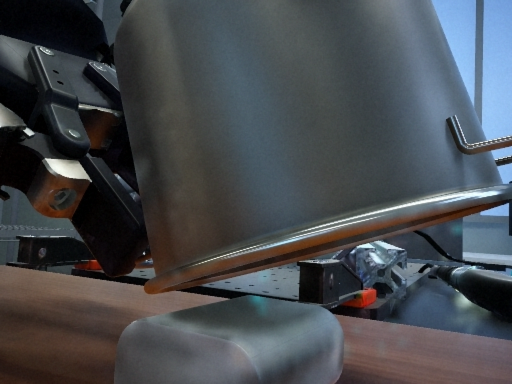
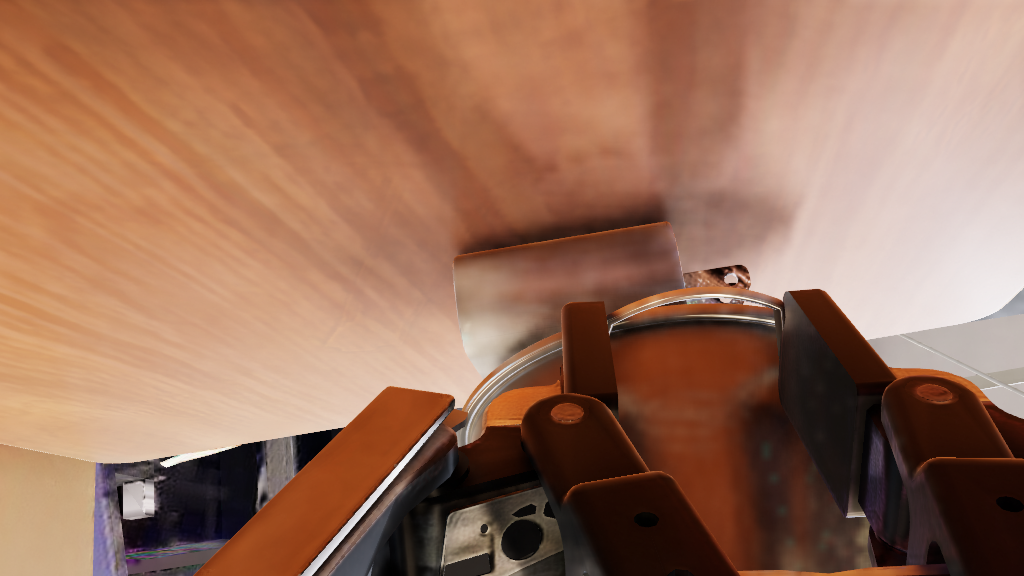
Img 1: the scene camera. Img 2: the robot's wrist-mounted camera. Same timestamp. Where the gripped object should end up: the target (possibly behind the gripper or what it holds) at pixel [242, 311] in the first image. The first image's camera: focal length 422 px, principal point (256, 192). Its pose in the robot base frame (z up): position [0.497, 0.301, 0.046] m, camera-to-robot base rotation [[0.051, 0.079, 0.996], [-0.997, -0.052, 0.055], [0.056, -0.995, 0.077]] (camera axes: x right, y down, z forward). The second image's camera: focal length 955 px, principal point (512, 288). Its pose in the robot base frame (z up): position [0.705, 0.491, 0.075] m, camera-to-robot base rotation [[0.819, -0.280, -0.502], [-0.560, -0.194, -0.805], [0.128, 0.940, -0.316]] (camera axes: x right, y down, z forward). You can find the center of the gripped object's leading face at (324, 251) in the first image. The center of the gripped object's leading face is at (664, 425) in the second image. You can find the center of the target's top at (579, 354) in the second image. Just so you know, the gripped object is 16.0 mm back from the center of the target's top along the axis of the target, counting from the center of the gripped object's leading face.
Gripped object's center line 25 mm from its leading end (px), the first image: (300, 166)
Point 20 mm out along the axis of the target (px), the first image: (246, 233)
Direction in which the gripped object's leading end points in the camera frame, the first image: [0.24, 0.95, -0.20]
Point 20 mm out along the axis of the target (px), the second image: (592, 444)
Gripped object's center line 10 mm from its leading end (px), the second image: (671, 465)
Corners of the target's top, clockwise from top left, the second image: (462, 355), (690, 319), (682, 354), (483, 384)
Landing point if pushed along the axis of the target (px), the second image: (652, 358)
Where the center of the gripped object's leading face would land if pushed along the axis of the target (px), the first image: (321, 310)

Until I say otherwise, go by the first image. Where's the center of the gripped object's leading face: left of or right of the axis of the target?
Right

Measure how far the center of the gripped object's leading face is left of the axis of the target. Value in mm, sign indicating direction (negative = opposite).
-21

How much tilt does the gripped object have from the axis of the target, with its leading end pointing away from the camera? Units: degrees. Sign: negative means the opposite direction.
-6

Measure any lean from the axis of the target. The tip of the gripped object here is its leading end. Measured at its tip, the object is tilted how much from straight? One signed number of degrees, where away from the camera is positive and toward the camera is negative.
-6°

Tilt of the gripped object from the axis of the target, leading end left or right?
Right

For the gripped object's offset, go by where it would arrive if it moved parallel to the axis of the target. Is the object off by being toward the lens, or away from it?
Away from the lens, 8 mm.

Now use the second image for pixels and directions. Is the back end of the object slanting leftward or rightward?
It slants leftward.

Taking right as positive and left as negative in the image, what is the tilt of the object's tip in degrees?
2°
